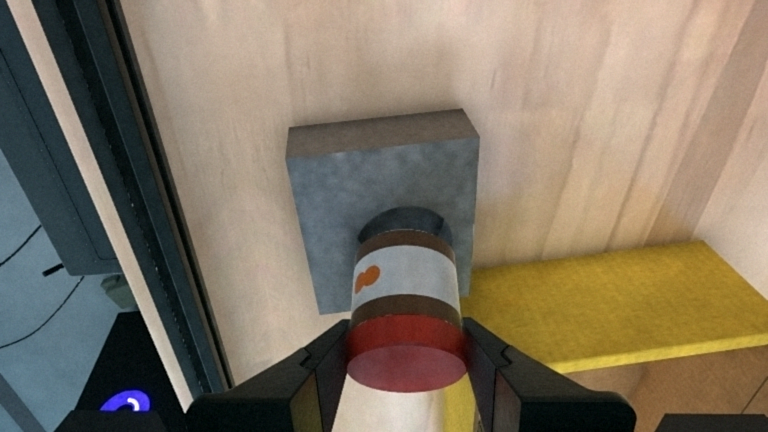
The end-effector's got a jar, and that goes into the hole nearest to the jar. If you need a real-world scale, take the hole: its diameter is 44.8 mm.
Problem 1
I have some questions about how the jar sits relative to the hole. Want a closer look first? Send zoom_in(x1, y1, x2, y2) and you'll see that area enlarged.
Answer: zoom_in(240, 132, 540, 432)
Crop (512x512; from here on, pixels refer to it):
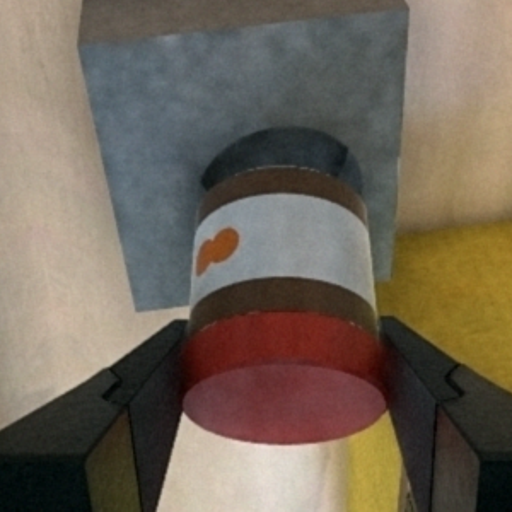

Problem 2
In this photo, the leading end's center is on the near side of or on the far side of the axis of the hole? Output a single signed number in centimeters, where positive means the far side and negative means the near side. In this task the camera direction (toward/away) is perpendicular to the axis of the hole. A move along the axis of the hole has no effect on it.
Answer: -0.03

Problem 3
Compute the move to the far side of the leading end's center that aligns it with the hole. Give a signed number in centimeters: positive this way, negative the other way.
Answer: 0.03

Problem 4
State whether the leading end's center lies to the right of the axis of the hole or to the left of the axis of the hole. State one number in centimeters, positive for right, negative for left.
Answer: -0.10

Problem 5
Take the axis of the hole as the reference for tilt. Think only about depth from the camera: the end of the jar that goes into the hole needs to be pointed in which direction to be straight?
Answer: Away from the camera

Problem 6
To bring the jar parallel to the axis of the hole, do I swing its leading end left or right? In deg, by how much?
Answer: Left, 10 degrees

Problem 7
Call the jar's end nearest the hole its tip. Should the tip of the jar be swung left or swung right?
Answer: It should be swung left.

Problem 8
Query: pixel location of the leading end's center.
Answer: (281, 213)

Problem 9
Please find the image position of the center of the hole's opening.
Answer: (280, 194)

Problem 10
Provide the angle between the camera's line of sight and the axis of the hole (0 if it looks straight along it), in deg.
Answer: 41 degrees

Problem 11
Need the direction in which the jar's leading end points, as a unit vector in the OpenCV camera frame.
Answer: [0.02, -0.76, 0.65]

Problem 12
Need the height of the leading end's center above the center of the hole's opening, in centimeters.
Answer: 0.78 cm

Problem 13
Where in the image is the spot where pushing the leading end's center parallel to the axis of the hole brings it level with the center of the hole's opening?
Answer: (276, 194)

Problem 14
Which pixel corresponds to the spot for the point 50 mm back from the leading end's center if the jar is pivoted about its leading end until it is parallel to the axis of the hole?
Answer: (316, 371)
